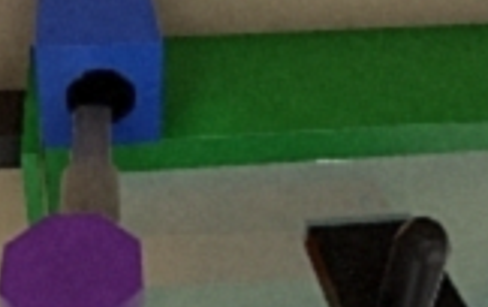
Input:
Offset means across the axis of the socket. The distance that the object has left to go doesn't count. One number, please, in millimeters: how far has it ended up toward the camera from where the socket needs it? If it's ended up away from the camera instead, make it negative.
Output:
-2.7 mm
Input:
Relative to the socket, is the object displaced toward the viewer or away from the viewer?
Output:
Away from the viewer
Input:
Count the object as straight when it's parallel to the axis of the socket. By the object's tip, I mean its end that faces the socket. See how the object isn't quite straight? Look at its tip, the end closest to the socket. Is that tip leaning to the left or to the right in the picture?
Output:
Right
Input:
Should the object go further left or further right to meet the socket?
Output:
right
